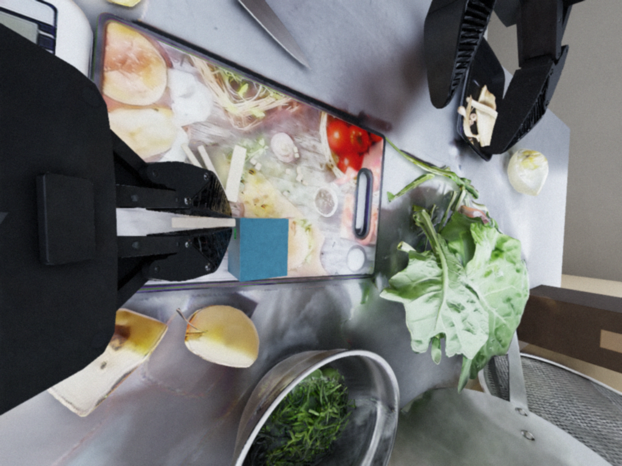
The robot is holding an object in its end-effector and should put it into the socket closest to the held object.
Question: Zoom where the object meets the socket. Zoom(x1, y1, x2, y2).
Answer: zoom(170, 170, 270, 270)
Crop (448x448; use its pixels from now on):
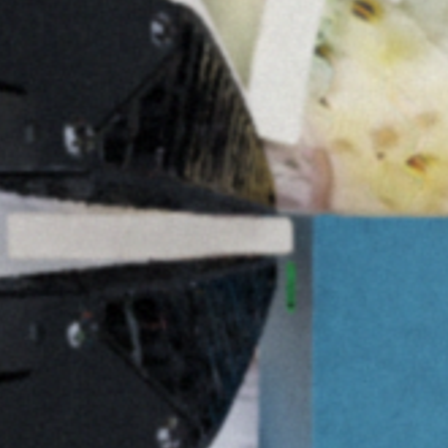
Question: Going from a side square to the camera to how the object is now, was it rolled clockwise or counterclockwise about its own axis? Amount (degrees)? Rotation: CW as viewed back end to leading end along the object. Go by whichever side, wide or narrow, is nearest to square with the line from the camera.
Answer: Can't tell exactly from this view: probably between 4° clockwise and 29° counterclockwise. A closer look or another angle would help.
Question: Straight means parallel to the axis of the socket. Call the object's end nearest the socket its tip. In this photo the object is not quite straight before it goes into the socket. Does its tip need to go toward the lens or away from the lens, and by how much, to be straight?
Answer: Away from the lens, 3°
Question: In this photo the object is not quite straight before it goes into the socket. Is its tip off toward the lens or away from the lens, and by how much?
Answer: Toward the lens, 3°
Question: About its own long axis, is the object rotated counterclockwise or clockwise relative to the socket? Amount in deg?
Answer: Hard to tell from this view: probably between 13° clockwise and 21° counterclockwise. A closer look or another angle would help.
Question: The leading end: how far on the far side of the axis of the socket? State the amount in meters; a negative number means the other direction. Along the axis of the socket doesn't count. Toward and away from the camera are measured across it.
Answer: -0.0048
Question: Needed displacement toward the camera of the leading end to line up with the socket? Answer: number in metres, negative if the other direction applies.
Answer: -0.0048
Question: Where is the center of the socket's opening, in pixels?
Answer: (290, 287)
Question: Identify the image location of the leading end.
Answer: (290, 236)
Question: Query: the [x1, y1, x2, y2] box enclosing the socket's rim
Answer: [287, 265, 294, 309]
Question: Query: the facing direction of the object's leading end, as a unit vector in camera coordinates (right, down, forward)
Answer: [0.87, -0.02, 0.50]
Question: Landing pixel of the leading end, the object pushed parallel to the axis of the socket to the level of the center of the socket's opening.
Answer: (297, 236)
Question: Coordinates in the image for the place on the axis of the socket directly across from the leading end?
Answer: (284, 287)
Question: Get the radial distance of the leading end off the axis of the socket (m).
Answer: 0.0108
